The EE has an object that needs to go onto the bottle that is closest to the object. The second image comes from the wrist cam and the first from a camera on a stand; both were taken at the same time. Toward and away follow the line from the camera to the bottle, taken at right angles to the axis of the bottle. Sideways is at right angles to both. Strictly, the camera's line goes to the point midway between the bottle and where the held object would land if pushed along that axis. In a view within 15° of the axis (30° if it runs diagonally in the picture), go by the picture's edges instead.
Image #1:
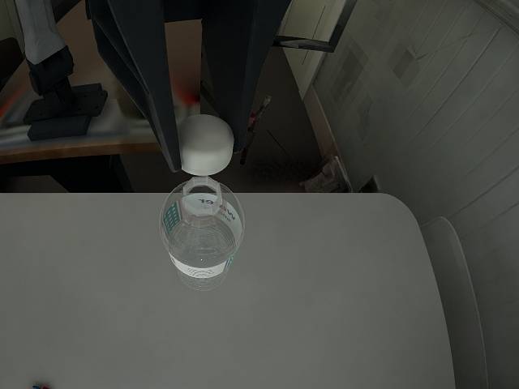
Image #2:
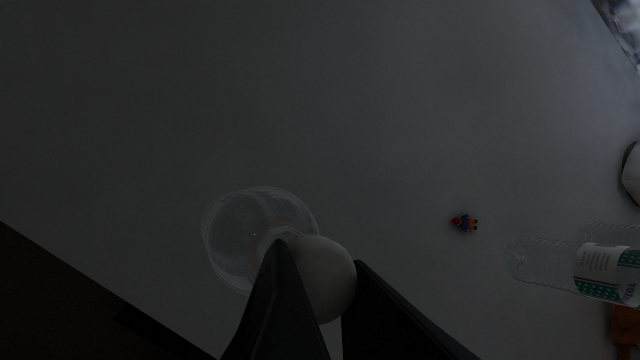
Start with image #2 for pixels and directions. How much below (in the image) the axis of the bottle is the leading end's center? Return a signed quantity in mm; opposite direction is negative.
3

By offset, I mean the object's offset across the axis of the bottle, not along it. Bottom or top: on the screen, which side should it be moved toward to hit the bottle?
top

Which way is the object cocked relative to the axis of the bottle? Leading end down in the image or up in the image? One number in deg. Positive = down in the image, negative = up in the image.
-1

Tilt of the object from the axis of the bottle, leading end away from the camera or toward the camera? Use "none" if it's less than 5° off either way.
none

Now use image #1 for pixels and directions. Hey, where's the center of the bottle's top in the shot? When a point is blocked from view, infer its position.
(202, 191)

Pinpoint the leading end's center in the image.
(202, 151)

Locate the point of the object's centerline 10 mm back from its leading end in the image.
(203, 136)

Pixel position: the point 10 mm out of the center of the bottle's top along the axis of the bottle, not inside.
(202, 182)

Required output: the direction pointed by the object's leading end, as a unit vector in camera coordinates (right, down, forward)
[-0.22, 0.51, 0.83]

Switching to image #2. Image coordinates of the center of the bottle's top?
(287, 252)

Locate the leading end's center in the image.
(308, 274)

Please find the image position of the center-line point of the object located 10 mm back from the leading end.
(318, 281)

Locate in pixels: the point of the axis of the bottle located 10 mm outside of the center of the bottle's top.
(294, 255)

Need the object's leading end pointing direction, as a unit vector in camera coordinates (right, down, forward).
[-0.34, 0.05, 0.94]

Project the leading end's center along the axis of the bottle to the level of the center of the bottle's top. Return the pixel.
(283, 259)

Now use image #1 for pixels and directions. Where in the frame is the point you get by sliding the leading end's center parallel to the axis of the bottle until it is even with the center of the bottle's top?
(201, 186)

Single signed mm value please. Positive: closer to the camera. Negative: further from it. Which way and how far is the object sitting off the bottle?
-3

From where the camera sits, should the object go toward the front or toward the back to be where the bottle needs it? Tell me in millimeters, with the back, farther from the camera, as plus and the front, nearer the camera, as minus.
-3 mm
